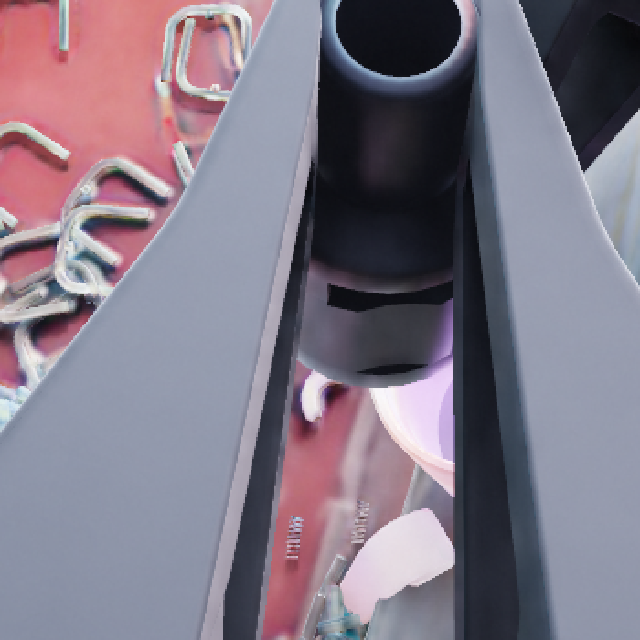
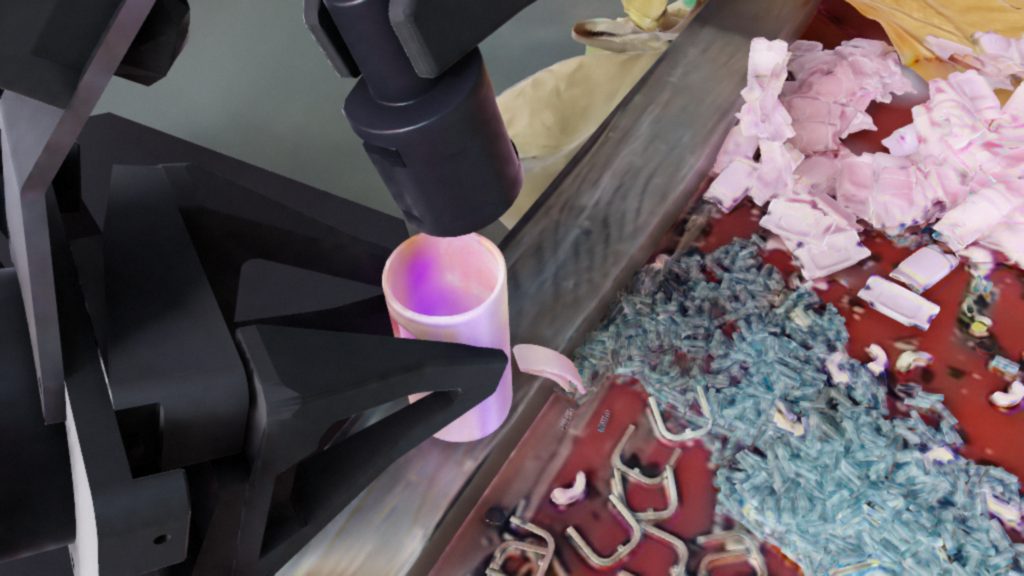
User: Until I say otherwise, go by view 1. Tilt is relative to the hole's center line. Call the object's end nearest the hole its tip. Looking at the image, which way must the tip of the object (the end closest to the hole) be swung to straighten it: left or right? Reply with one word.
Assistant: right
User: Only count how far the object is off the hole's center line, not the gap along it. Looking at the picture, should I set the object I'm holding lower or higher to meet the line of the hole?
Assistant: lower
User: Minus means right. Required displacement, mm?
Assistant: -8 mm
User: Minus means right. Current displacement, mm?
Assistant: 8 mm
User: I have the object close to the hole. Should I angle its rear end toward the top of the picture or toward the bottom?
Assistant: Bottom
